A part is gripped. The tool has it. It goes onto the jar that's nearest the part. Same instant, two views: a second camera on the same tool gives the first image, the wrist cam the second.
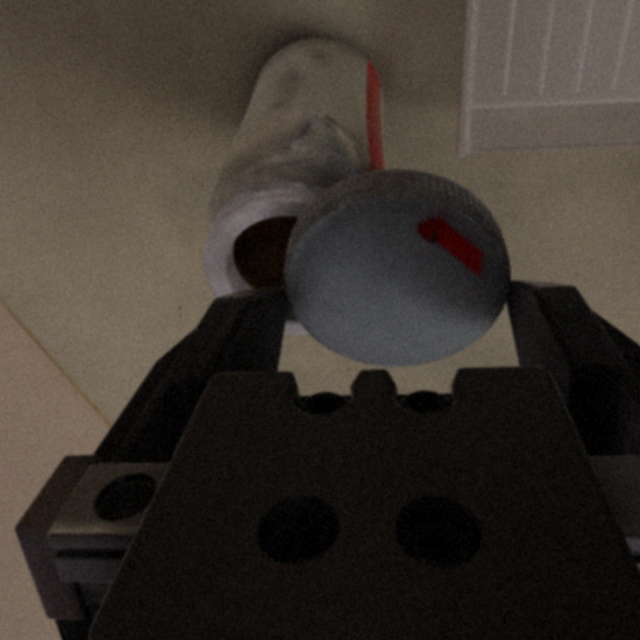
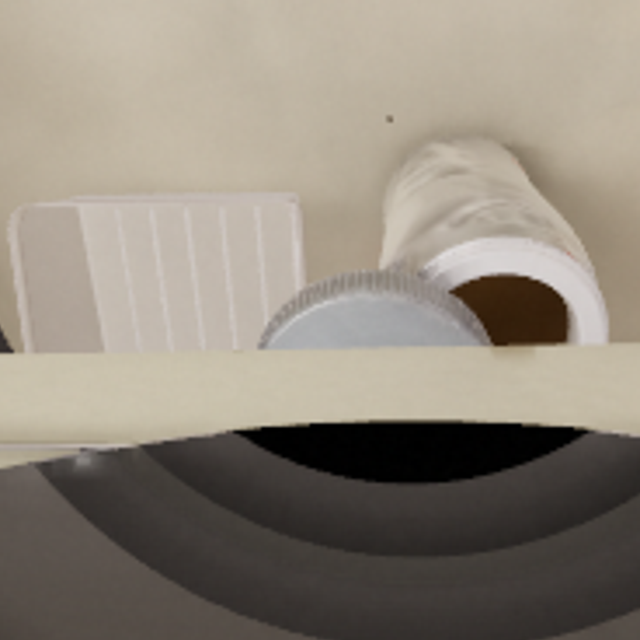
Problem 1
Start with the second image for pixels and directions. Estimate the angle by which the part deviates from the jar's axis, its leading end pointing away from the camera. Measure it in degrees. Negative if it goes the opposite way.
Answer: -3
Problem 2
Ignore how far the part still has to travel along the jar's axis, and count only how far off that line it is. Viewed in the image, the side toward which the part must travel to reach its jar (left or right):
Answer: Right
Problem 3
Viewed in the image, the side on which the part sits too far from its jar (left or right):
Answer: Left
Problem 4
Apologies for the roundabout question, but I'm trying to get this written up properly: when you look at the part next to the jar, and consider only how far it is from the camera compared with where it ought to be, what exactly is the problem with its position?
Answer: It's too far from the camera
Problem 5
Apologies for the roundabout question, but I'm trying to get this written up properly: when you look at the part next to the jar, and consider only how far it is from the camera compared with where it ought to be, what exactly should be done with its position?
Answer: Move it closer to the camera
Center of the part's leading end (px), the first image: (394, 264)
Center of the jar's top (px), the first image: (289, 274)
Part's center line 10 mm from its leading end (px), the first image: (395, 291)
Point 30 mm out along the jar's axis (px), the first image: (273, 368)
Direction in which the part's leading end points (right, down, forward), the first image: [0.08, -0.52, 0.85]
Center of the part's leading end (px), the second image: (374, 378)
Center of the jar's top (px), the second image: (498, 349)
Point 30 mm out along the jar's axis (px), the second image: (523, 434)
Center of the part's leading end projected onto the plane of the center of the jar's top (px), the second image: (374, 370)
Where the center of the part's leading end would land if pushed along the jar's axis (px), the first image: (393, 254)
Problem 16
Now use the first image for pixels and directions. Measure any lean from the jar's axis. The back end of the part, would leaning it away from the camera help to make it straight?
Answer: Yes
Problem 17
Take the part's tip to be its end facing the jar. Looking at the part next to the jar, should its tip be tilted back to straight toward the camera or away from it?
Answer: Its tip should be tilted back toward the camera.
